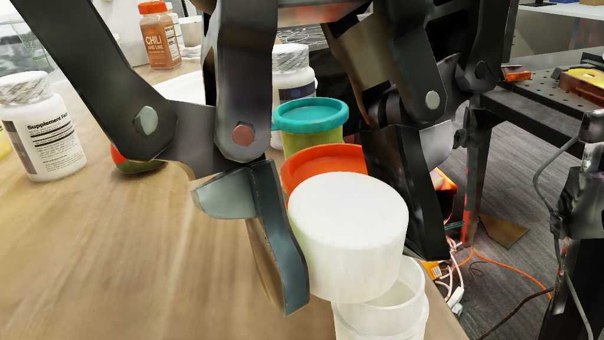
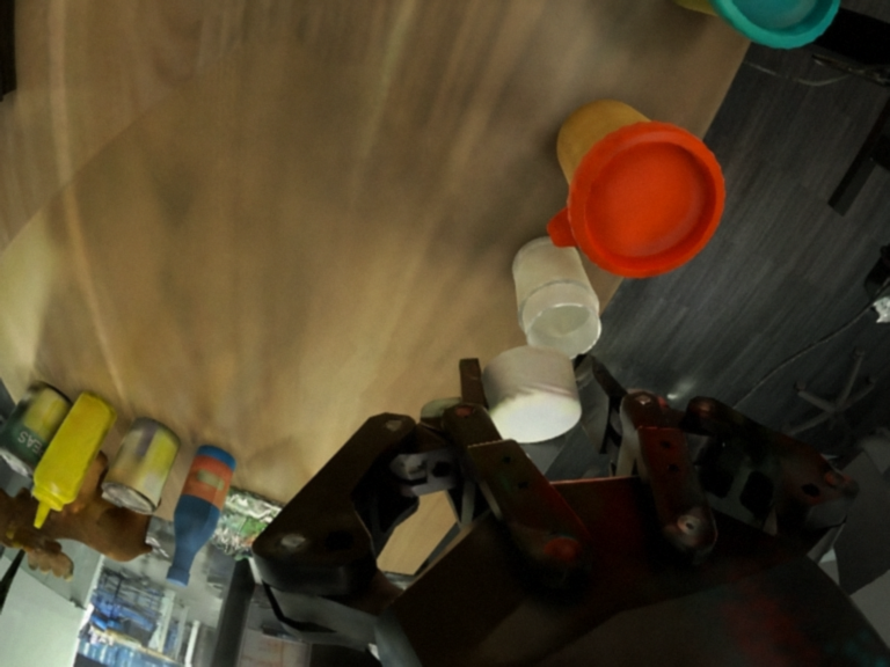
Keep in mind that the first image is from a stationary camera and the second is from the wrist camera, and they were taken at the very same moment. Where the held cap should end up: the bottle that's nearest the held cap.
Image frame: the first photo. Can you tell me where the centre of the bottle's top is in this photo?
(379, 274)
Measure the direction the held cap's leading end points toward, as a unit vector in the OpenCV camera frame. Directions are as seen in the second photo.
[-0.03, -0.76, 0.65]
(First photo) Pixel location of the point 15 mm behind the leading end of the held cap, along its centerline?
(346, 217)
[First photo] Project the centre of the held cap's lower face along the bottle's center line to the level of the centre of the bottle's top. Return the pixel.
(344, 299)
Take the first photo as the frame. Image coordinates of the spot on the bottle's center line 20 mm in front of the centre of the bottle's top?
(379, 226)
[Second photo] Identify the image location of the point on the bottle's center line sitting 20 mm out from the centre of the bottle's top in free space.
(573, 371)
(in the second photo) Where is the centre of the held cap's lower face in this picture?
(527, 373)
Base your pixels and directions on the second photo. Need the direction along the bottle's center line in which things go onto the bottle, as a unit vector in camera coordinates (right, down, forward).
[0.03, -0.67, 0.74]
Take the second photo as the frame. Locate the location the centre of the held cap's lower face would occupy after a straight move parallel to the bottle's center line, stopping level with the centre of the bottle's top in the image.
(522, 340)
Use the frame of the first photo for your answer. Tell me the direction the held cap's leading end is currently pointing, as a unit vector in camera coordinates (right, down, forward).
[-0.02, 0.83, 0.55]
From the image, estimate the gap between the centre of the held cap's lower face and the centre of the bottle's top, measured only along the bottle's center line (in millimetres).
17.7
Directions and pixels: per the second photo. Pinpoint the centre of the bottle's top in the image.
(564, 333)
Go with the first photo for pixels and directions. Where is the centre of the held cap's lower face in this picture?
(342, 256)
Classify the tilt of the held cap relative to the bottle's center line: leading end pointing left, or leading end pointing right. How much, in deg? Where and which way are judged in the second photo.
1° left
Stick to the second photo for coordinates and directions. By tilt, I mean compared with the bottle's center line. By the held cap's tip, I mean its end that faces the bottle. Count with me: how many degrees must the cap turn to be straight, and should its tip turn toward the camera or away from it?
8 degrees, away from the camera.
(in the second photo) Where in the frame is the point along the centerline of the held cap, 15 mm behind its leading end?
(533, 409)
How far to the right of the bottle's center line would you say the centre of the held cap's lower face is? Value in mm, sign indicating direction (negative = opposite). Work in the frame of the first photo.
-11.4
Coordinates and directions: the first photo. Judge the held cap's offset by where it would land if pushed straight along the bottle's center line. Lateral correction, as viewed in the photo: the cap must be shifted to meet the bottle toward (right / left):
Right
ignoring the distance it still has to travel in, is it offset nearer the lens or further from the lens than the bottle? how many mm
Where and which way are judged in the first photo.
nearer the lens, 11.5 mm
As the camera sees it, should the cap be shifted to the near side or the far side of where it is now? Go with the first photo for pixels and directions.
the far side
